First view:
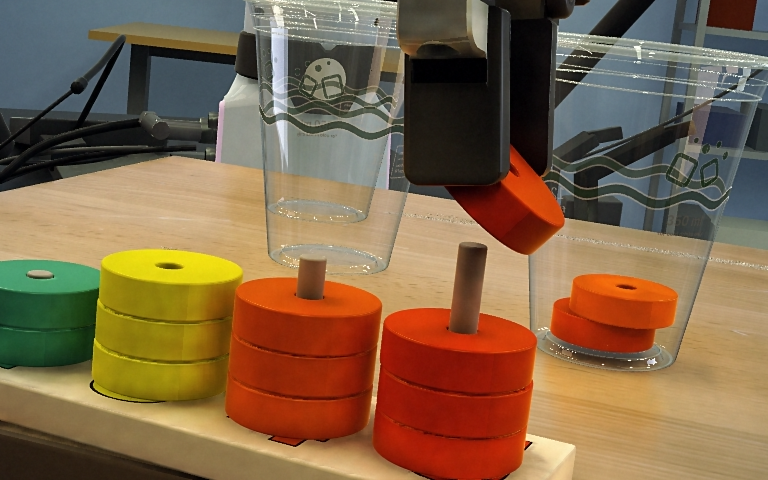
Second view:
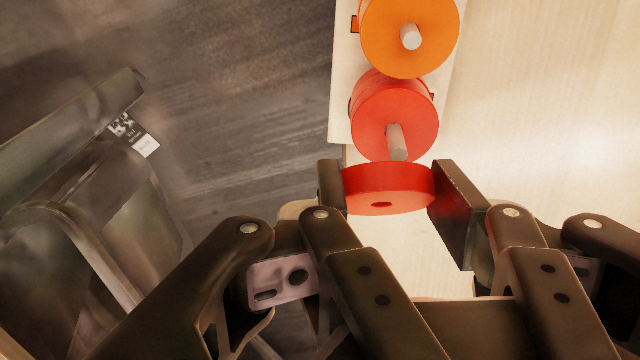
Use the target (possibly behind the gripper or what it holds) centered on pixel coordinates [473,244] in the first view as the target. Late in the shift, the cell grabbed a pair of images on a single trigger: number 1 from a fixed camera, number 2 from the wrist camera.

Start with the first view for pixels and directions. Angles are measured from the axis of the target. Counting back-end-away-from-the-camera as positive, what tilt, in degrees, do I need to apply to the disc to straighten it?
8 degrees
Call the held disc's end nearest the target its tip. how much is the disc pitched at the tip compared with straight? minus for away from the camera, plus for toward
-8°
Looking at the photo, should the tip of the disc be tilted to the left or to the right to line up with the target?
To the right.
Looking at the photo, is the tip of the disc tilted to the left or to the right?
To the left.
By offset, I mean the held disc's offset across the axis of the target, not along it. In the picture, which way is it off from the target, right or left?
left
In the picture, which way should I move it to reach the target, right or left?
right
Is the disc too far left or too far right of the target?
left
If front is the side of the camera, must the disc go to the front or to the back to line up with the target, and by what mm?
To the back, 7.8 mm.
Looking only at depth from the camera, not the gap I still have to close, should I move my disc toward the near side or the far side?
Toward the far side.
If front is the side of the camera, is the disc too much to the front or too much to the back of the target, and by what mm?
Too much to the front, 7.8 mm.
